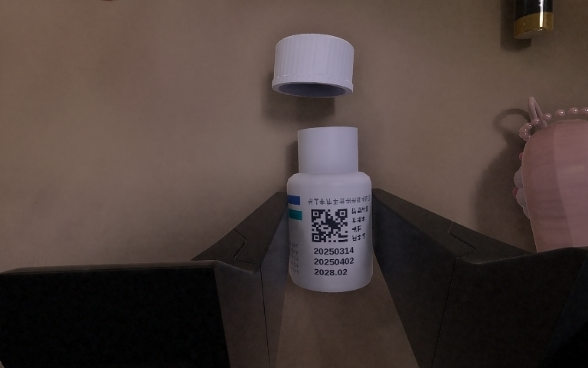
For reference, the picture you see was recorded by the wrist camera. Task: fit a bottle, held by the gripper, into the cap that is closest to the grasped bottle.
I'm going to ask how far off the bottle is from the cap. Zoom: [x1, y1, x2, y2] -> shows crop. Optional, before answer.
[140, 30, 420, 310]
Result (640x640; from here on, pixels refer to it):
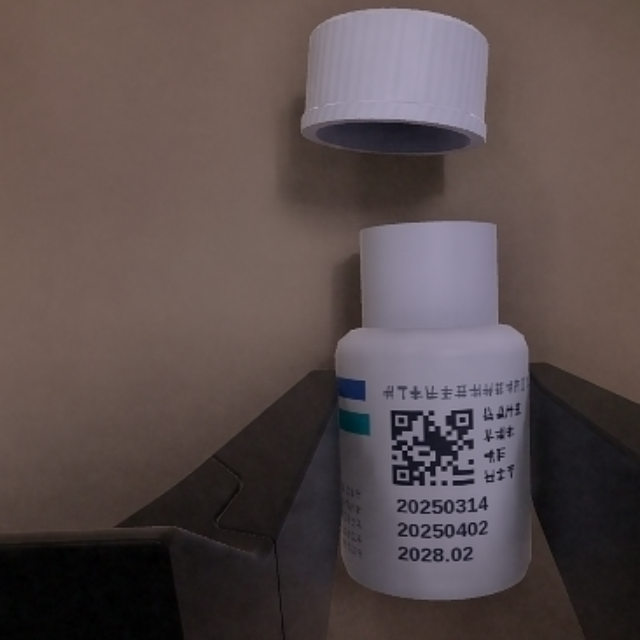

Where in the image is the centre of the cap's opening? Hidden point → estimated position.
[392, 138]

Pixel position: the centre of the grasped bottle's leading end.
[427, 229]

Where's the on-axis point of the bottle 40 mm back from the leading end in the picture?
[434, 511]

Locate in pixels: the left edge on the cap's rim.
[314, 135]

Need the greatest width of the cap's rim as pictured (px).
157 px

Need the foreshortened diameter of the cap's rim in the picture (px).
30 px

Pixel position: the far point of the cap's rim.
[393, 152]

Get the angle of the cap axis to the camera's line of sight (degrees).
79°

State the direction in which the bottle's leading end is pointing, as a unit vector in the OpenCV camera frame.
[-0.03, -1.00, -0.07]

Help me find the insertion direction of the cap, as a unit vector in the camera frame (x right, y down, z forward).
[0.06, -0.99, -0.10]

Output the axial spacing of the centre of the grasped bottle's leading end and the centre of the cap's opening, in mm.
11.5 mm

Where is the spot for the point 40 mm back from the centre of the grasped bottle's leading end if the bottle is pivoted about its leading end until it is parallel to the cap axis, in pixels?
[408, 508]

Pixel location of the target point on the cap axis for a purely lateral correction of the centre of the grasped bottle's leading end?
[387, 225]

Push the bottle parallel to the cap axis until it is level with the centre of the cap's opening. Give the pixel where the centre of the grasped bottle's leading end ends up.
[433, 144]

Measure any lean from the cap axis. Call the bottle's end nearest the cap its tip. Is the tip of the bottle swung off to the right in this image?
No.

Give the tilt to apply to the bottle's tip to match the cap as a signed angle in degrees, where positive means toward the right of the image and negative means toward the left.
+5°

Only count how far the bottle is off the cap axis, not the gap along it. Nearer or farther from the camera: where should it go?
nearer

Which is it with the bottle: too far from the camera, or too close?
Too far from the camera, 2.8 mm.

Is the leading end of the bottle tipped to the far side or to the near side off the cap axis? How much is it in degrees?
Far side, 1°

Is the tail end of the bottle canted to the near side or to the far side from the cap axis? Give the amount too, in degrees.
Near side, 1°

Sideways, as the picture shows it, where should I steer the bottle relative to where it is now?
Further left
